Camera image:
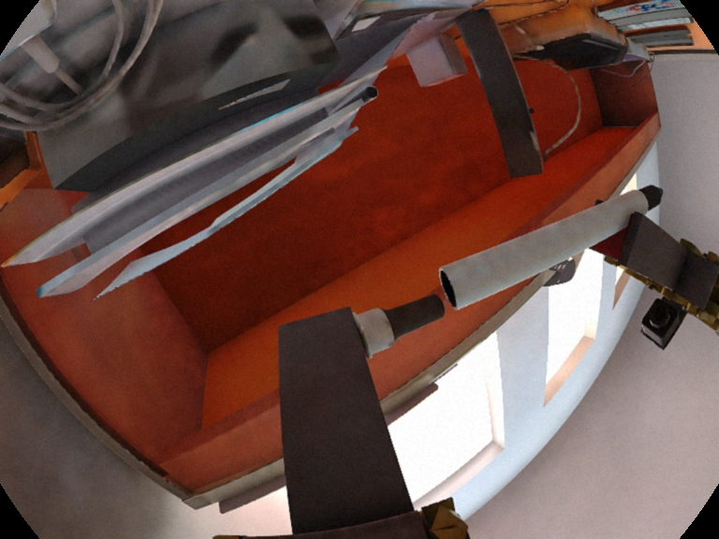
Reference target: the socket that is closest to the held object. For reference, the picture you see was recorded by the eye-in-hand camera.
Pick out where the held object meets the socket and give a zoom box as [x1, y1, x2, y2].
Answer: [340, 210, 500, 370]
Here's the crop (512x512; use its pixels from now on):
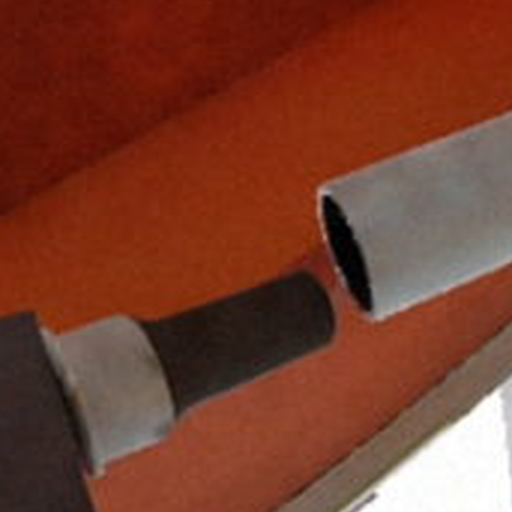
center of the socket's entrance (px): (345, 253)
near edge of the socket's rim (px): (358, 246)
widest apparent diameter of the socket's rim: 127 px
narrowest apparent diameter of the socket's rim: 27 px
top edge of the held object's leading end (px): (302, 267)
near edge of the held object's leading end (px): (333, 300)
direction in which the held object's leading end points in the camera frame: [0.93, -0.31, 0.19]
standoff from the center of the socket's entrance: 0.5 cm
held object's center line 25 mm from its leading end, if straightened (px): (85, 394)
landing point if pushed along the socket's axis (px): (359, 288)
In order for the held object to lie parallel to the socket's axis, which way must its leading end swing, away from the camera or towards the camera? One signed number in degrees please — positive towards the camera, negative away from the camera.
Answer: 14
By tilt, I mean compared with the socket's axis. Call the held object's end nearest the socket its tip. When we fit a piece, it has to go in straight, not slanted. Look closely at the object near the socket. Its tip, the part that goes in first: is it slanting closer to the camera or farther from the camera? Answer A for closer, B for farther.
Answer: B
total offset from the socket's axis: 0.4 cm
